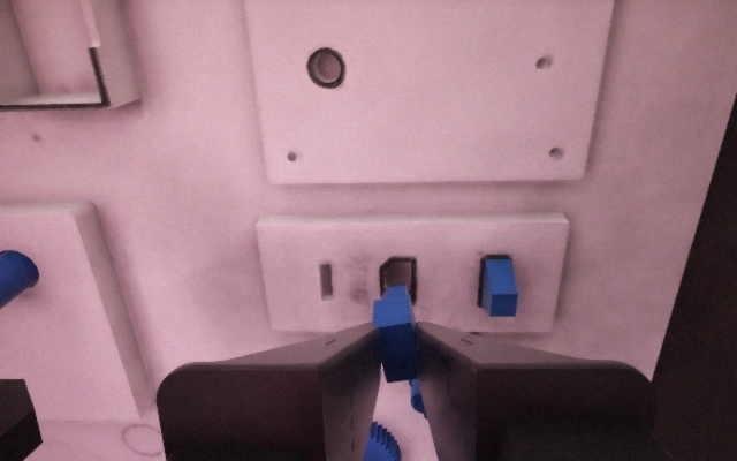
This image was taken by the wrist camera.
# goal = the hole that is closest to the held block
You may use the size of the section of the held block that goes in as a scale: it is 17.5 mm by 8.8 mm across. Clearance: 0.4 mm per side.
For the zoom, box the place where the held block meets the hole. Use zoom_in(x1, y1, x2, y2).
zoom_in(300, 220, 500, 420)
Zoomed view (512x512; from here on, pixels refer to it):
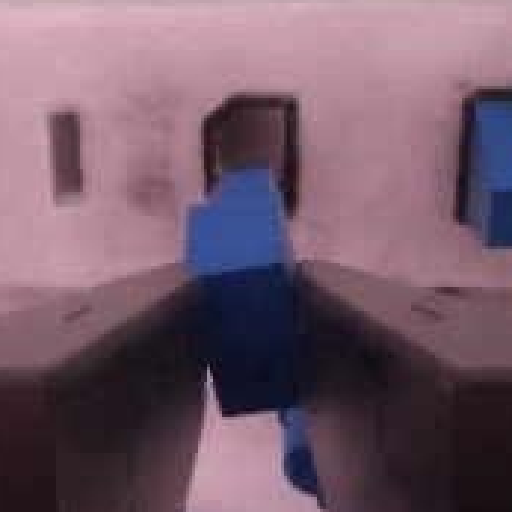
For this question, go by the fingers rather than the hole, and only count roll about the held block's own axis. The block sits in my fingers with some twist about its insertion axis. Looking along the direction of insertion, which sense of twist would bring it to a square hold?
Clockwise
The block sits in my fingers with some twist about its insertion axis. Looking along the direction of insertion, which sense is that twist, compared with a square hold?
Counterclockwise
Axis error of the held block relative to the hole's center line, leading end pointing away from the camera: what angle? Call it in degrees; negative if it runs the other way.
1
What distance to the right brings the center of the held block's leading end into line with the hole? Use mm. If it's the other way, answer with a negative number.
0
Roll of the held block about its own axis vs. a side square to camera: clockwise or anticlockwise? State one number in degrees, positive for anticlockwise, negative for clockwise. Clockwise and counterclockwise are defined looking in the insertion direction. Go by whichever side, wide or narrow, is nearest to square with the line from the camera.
11
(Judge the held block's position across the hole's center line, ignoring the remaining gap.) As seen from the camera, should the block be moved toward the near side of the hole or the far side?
far
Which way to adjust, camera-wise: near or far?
Far.
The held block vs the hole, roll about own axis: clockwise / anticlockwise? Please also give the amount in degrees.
anticlockwise, 11°
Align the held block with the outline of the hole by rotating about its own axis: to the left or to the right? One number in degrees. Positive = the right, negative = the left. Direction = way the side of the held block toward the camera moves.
11
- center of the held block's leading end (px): [250, 221]
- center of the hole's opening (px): [251, 158]
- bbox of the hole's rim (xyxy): [218, 106, 283, 208]
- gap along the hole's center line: 22 mm
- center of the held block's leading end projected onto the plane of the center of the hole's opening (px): [249, 137]
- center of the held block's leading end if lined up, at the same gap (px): [252, 244]
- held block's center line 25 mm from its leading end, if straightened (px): [252, 345]
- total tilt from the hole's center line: 1°
